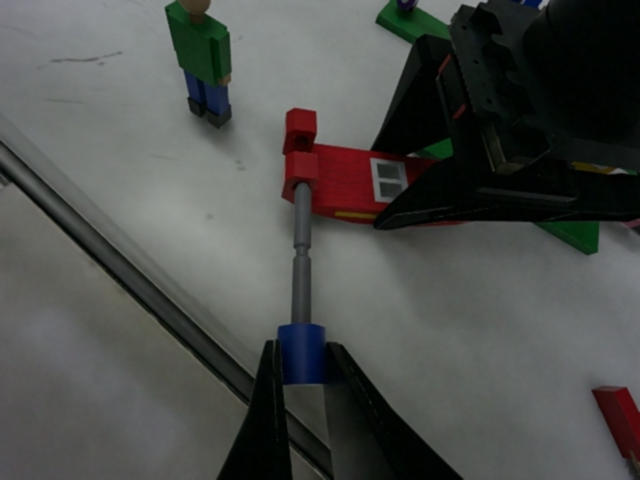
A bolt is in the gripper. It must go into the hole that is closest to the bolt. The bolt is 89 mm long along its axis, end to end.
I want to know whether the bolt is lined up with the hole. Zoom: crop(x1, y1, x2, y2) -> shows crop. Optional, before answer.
crop(200, 80, 370, 250)
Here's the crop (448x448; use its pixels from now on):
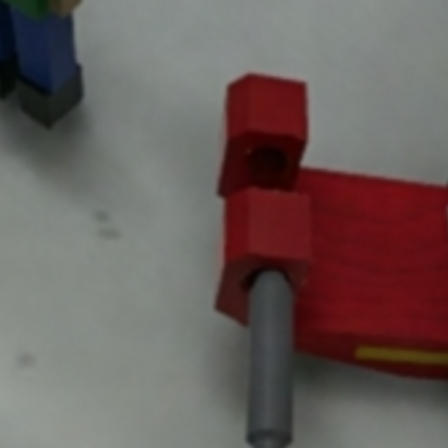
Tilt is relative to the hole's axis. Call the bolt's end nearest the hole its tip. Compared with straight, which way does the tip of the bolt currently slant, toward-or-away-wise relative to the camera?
Away from the camera
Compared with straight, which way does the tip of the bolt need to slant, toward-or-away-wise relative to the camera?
Toward the camera
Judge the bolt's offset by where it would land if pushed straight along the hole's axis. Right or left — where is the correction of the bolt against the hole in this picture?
Left
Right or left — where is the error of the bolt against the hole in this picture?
Right
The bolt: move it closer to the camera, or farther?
Farther
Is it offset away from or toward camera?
Toward
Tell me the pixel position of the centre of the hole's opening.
[266, 163]
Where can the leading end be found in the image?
[271, 277]
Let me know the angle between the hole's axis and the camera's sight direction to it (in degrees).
50 degrees
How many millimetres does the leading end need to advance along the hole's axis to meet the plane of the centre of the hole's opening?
29.7 mm
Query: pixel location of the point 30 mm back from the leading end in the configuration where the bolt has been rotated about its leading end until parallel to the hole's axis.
[273, 425]
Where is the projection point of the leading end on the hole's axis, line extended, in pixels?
[267, 287]
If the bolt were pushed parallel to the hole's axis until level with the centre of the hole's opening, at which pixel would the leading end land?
[270, 151]
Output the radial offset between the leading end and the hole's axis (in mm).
3.6 mm
